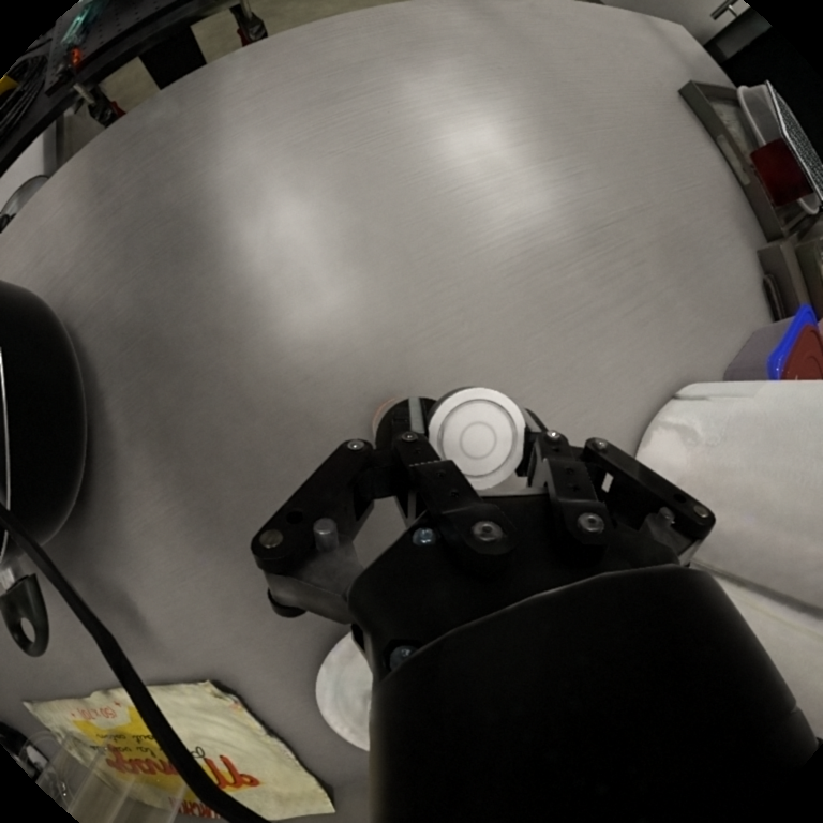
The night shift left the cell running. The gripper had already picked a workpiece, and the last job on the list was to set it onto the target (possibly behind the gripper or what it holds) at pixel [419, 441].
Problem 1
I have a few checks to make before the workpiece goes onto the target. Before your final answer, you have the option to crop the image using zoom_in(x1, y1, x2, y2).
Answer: zoom_in(330, 260, 620, 550)
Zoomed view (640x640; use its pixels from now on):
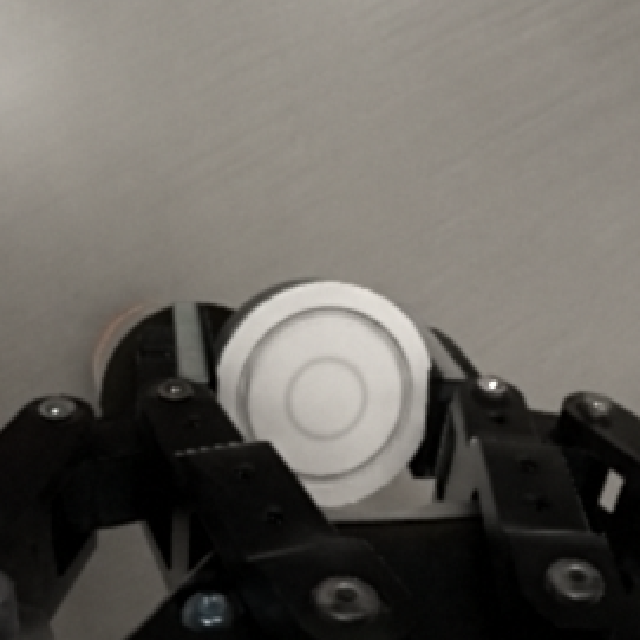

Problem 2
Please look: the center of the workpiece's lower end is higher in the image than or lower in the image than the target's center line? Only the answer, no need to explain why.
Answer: Higher

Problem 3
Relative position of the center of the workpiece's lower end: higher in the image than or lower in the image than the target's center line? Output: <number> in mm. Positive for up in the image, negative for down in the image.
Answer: 5

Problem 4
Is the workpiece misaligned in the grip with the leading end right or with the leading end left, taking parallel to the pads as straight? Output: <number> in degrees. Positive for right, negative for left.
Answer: -1

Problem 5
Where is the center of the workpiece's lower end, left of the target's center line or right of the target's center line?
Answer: Right

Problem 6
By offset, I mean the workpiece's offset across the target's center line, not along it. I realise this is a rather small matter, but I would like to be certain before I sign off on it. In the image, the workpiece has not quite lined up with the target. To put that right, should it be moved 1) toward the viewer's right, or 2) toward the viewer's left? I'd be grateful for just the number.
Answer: 2

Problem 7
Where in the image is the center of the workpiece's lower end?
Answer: (310, 385)

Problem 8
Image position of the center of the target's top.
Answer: (197, 400)

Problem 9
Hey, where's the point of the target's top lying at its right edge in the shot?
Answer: (292, 398)

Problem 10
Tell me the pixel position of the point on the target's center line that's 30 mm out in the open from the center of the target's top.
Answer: (222, 422)

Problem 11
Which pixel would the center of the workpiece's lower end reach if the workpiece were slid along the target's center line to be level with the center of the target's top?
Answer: (287, 376)

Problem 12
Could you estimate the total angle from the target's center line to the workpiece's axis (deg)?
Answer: 5 deg
